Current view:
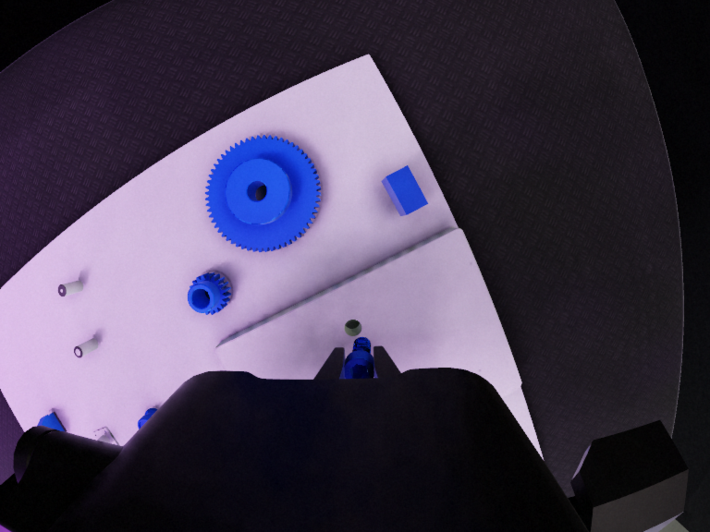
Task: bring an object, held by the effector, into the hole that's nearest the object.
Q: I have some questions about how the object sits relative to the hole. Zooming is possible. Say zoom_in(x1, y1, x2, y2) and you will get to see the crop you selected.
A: zoom_in(320, 300, 420, 400)
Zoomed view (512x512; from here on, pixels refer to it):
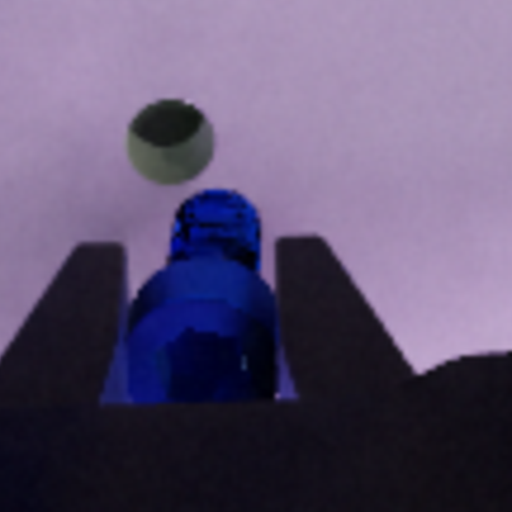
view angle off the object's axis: 25 degrees
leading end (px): (217, 226)
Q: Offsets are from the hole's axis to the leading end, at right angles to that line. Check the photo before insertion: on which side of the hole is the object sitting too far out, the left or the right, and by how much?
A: The right, 3.0 mm
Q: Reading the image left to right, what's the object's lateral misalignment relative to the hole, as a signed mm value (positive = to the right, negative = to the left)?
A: +3.0 mm
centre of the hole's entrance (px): (170, 142)
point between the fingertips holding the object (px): (187, 284)
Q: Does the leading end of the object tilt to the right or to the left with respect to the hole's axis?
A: right
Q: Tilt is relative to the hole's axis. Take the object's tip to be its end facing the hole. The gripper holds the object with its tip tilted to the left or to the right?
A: The tip is tilted to the right.
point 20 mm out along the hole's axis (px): (179, 201)
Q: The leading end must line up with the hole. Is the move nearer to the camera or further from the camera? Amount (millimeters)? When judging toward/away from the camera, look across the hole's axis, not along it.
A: nearer, 3.5 mm
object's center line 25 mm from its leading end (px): (199, 354)
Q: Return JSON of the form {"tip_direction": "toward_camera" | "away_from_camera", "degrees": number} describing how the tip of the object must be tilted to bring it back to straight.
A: {"tip_direction": "away_from_camera", "degrees": 5}
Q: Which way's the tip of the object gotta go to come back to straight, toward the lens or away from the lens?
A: Away
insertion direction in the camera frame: [-0.05, -0.11, 0.99]
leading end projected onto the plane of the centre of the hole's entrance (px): (205, 168)
